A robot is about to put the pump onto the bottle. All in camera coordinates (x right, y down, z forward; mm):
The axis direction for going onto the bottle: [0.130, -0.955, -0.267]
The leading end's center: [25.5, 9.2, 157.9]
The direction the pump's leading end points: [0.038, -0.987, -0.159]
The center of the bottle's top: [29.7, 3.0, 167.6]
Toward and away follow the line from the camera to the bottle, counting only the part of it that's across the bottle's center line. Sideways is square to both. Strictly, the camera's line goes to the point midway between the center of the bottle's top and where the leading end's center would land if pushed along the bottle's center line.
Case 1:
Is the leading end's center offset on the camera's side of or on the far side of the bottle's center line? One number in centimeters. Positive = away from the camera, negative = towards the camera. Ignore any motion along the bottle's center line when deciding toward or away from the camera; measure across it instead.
-1.2

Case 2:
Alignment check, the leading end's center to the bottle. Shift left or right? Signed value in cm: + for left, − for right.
-0.1

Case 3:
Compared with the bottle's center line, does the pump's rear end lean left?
No

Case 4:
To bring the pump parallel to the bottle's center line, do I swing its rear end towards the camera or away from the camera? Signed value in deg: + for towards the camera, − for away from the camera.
-5
